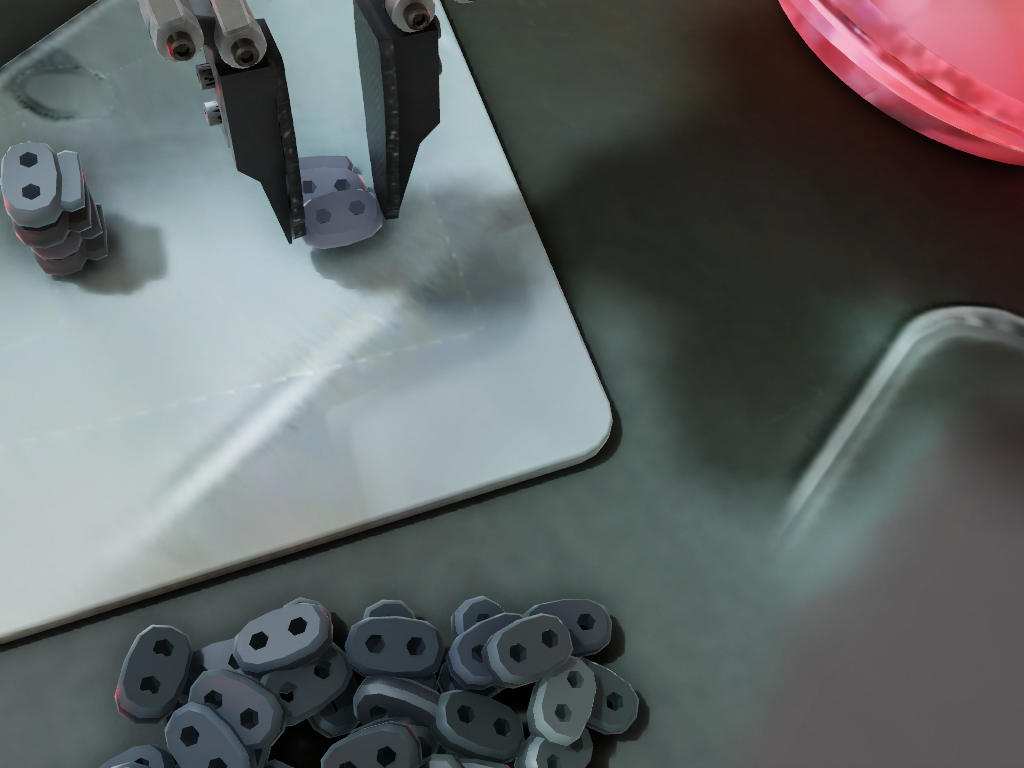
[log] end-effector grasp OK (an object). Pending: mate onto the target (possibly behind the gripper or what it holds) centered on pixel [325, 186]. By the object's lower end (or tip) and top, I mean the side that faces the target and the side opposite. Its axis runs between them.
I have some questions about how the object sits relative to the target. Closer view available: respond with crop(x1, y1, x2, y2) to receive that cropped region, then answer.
crop(230, 90, 450, 310)
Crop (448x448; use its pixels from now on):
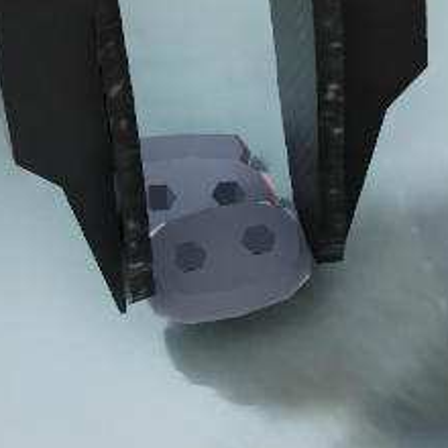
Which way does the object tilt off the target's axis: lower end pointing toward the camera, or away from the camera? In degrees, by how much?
Away, 3 deg
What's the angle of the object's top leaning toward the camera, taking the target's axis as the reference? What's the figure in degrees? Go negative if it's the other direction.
3
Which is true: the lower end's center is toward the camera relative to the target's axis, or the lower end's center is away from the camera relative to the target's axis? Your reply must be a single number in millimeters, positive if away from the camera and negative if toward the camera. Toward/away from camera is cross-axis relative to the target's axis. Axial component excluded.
-14
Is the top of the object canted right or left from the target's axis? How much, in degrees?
0 deg
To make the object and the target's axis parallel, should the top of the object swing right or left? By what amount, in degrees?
0 deg
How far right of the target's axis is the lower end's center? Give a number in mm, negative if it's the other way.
4
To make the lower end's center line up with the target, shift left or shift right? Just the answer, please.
Left
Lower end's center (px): (223, 276)
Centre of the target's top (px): (193, 195)
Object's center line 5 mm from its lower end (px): (223, 256)
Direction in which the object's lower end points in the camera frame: [-0.15, 0.37, 0.92]
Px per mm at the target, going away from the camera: 6.5
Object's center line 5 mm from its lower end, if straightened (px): (224, 255)
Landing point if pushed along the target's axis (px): (222, 287)
